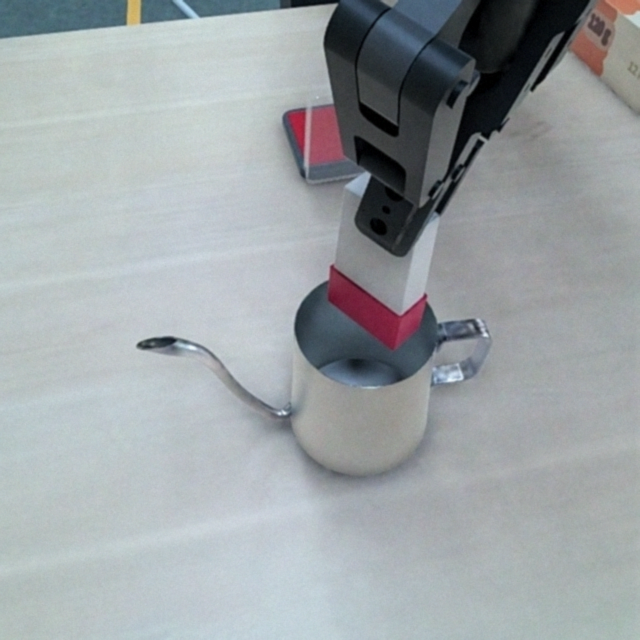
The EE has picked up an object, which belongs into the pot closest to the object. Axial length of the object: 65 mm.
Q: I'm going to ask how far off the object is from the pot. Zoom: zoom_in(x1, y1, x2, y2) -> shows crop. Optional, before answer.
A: zoom_in(250, 210, 560, 520)
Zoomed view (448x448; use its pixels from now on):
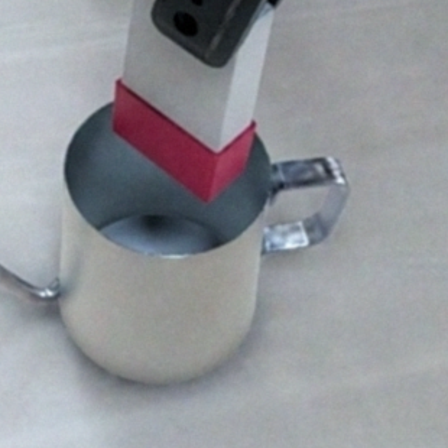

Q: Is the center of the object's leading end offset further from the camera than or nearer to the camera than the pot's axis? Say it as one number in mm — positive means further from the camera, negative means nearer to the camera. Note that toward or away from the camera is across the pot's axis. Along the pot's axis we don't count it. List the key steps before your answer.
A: Lower end at x=176, y=149, pot at x=167, y=167
Gap along the axis ≈ 5.4 mm
Pushed straight in, it lands at x=175, y=160
Its miss has a component of 7.8 px further from the camera
Scale that way ≈ 2.6 px/mm
Offset = 7.8 / 2.6 = 3.0 mm
Answer: 3.0

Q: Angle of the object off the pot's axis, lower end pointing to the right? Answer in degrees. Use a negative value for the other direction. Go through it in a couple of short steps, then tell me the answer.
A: Lower end at x=176, y=149
30 mm back along its center line: x=188, y=83
If it were straight, that would be at x=183, y=81
The difference has a component of 4.4 px to the right
At about 3.67 px/mm, that's 4.4 / 3.67 = 1.2 mm
Its rear end leans asin(1.2 / 30) = 2° that way, so its lower end points to the left
Answer: -2

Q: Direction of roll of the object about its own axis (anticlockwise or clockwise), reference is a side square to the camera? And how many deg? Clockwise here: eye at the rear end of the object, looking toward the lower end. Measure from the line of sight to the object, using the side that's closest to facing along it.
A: clockwise, 34 degrees
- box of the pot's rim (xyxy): [66, 92, 269, 255]
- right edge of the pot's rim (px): x=270, y=177
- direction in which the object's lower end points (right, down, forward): [-0.03, 0.60, 0.80]
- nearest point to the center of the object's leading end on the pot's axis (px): x=168, y=157
